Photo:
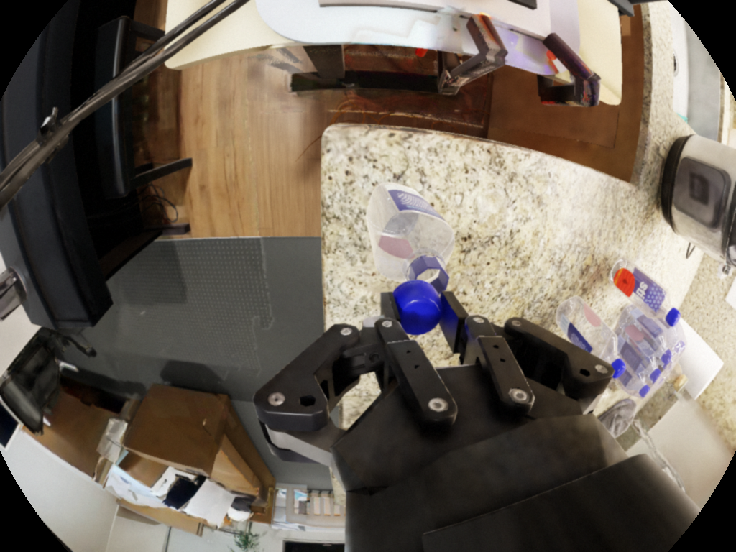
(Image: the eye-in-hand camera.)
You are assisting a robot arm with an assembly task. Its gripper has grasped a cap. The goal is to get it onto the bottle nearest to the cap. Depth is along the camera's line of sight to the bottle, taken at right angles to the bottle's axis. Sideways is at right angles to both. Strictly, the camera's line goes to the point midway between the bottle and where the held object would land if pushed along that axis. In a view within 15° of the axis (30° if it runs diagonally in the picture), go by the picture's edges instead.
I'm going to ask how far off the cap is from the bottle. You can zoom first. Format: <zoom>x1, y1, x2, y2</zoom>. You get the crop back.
<zoom>350, 230, 480, 360</zoom>
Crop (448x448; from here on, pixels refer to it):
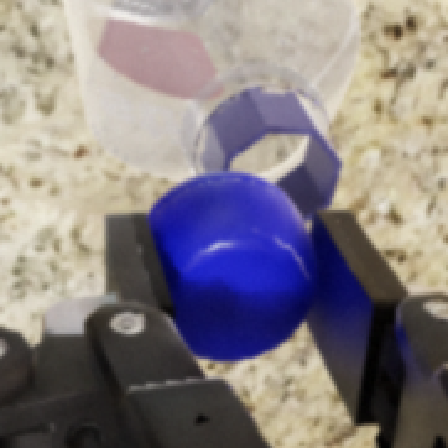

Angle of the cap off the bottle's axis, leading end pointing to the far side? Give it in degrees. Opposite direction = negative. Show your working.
Leading end at [218, 240]
20 mm back along its center line: [237, 303]
If it were straight, that would be at [242, 307]
The difference has a component of 6.0 px to the near side
At about 4.39 px/mm, that's 6.0 / 4.39 = 1.4 mm
Its back end leans asin(1.4 / 20) = 4° that way, so its leading end points to the far side
Answer: 4

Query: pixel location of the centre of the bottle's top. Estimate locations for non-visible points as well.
[280, 182]

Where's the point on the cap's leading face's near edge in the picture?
[189, 174]

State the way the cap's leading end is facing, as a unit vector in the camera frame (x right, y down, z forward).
[-0.02, -0.46, 0.89]

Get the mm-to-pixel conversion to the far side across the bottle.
4.1

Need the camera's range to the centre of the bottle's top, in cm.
19.5 cm

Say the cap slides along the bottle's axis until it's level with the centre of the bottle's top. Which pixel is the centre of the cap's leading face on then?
[204, 199]
